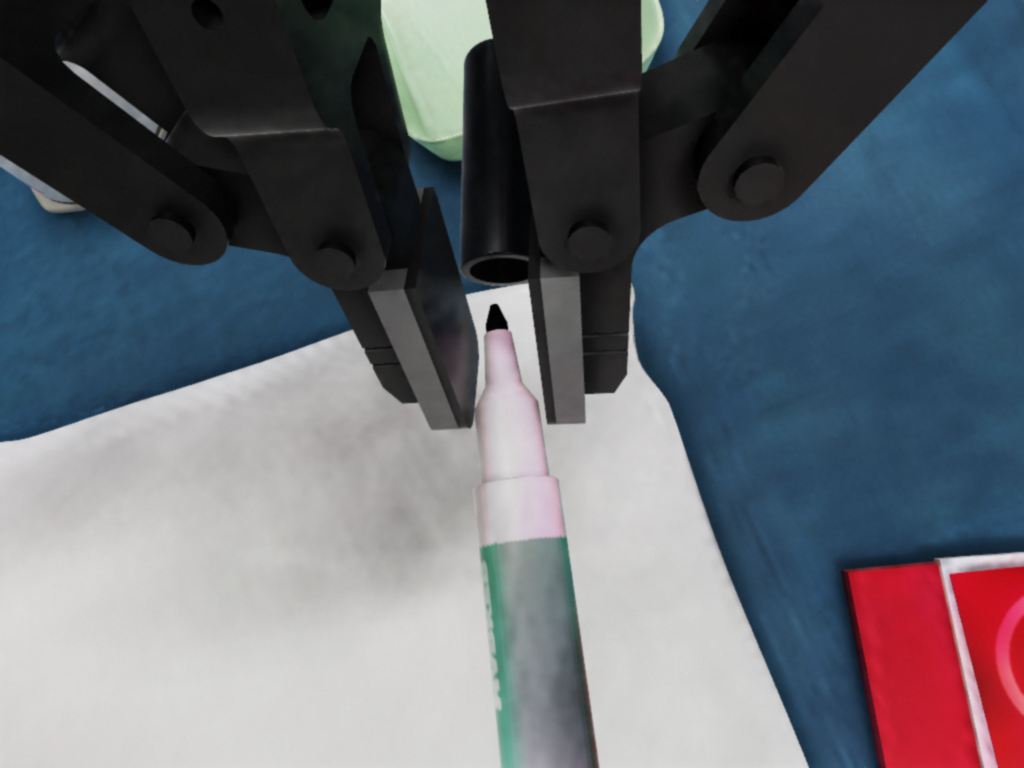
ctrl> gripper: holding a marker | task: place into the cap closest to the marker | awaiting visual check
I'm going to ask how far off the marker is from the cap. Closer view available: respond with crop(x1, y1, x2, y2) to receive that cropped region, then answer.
crop(370, 230, 640, 500)
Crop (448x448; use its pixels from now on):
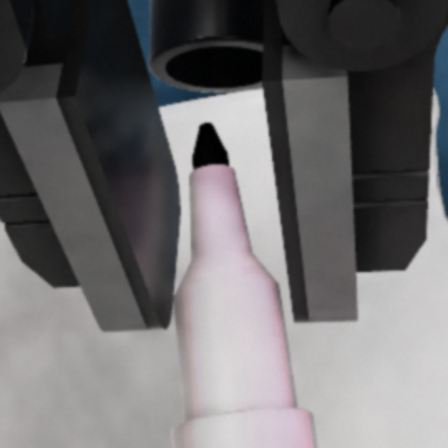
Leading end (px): (206, 125)
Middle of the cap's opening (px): (221, 68)
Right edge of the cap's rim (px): (278, 67)
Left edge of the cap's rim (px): (165, 69)
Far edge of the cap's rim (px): (221, 88)
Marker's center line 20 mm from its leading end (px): (226, 292)
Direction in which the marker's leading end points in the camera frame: [-0.12, -0.94, 0.31]
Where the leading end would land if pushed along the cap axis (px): (205, 88)
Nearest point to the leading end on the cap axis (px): (222, 107)

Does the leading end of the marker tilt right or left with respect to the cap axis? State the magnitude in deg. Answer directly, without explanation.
6° left

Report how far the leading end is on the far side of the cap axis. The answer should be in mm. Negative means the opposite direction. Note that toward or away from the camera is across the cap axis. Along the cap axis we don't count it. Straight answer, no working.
6

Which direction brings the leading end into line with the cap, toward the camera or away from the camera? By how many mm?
6 mm toward

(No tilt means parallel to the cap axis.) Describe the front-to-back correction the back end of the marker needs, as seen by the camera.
Leaning away from the camera

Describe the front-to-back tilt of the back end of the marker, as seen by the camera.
Leaning toward the camera

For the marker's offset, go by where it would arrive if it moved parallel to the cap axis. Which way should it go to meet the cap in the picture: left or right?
Right

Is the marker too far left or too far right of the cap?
left
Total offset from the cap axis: 6 mm
